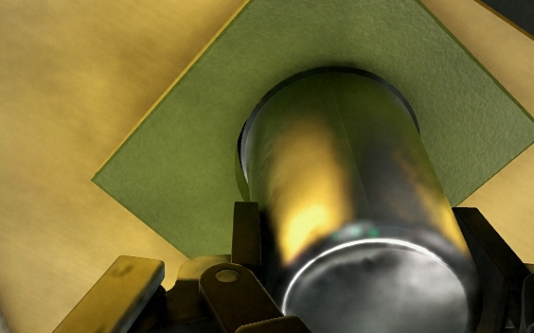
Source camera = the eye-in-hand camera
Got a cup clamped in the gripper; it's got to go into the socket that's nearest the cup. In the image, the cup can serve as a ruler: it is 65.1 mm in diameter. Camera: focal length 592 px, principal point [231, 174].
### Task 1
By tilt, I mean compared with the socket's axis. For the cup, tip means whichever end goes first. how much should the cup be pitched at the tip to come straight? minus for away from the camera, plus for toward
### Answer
-5°
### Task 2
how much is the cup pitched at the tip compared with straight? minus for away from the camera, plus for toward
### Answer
+5°
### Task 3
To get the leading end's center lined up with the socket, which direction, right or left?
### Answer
Left
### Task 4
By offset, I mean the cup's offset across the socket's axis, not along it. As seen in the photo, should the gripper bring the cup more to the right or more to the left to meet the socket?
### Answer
It should bring it more to the left.
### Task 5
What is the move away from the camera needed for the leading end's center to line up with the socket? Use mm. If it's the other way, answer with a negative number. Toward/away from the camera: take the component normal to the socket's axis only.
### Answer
6.7
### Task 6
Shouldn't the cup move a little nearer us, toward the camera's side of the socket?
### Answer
No
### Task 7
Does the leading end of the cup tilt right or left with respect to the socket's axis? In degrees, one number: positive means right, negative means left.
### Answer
0
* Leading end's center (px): [329, 151]
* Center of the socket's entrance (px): [327, 165]
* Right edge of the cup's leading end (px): [418, 128]
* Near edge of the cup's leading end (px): [309, 68]
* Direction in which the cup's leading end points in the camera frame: [0.03, -0.46, 0.89]
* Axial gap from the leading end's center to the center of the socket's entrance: 3.6 mm
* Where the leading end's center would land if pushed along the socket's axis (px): [328, 147]
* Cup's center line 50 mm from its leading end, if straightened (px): [345, 210]
